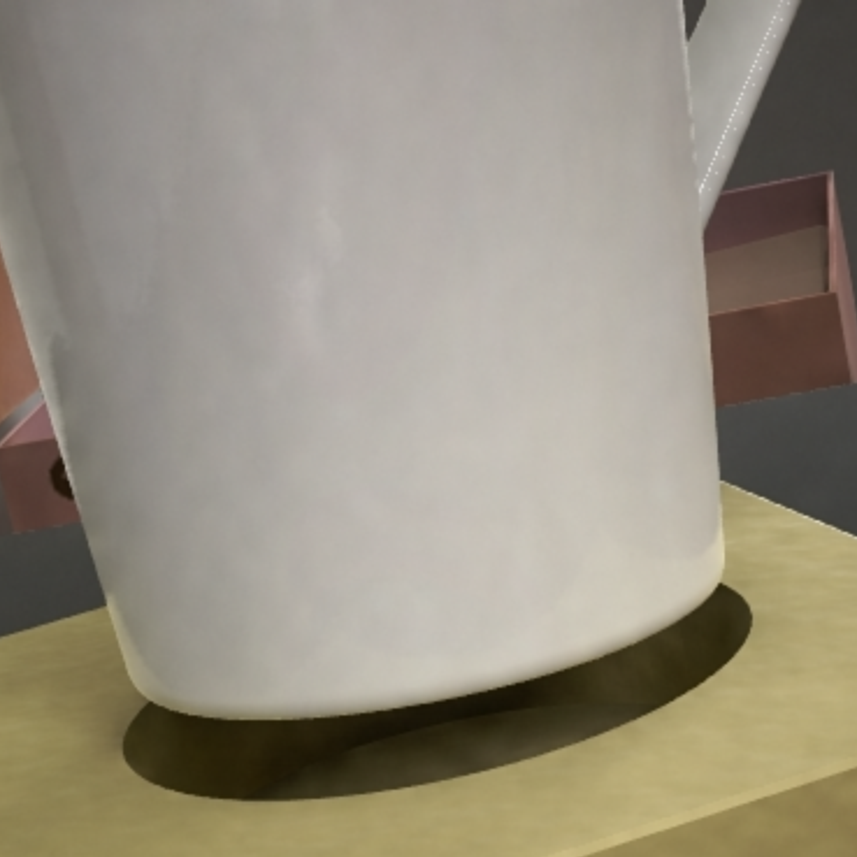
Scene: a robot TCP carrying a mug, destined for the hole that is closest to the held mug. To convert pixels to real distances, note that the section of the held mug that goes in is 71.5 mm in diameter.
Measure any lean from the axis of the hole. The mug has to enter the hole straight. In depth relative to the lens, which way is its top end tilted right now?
Away from the lens
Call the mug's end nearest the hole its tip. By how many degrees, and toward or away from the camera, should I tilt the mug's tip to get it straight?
3 degrees, away from the camera.
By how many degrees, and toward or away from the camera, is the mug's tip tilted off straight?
3 degrees, toward the camera.
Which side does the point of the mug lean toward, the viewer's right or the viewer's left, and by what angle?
The viewer's left, 2°
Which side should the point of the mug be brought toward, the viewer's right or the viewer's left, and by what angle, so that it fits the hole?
The viewer's right, 2°
